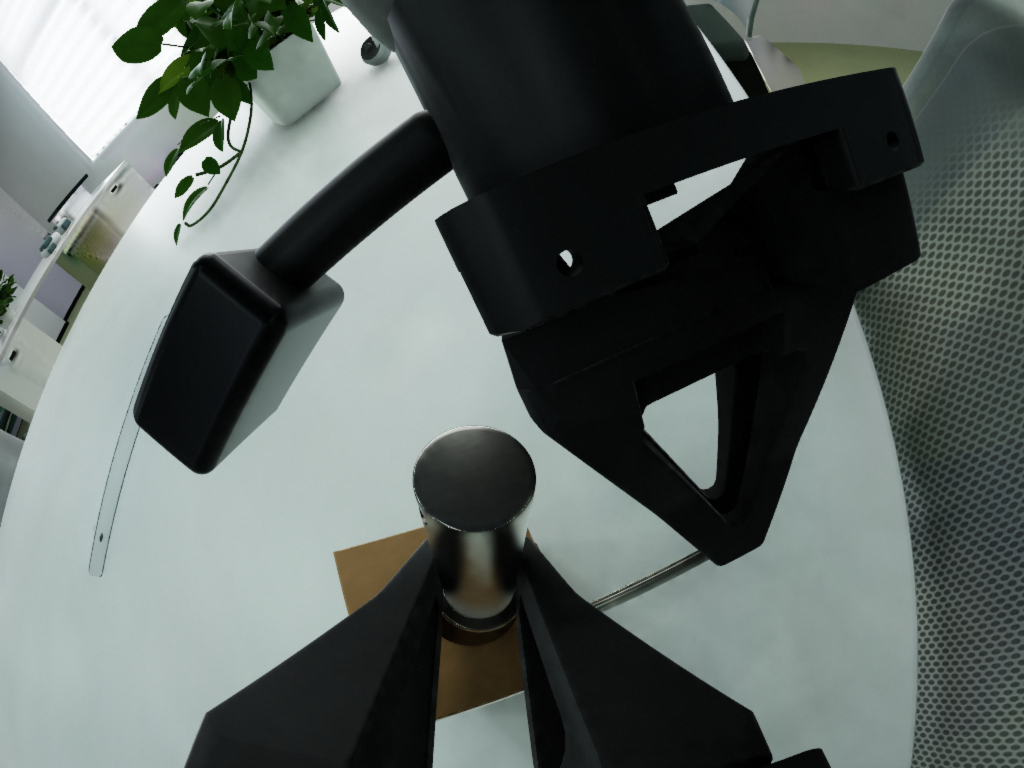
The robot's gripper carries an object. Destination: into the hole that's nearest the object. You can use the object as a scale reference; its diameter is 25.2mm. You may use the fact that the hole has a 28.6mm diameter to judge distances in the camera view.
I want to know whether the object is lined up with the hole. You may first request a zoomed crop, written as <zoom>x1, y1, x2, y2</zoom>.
<zoom>350, 440, 610, 700</zoom>
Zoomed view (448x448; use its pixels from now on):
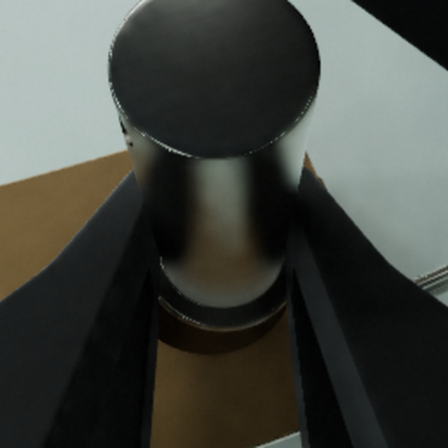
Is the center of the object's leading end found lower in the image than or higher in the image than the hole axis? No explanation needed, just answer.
Higher
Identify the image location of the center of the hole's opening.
[208, 271]
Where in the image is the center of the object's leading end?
[222, 255]
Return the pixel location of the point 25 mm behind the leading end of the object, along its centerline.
[220, 205]
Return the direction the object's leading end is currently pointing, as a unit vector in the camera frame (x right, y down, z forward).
[-0.05, 0.64, 0.76]
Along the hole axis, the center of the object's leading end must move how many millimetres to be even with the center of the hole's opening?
Can't tell exactly from nearly end-on: probably 1 to 16 mm. A side view would help.
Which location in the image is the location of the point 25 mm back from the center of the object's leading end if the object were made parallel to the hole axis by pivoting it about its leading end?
[220, 205]
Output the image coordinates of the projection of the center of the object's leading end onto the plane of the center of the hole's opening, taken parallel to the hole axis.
[223, 268]
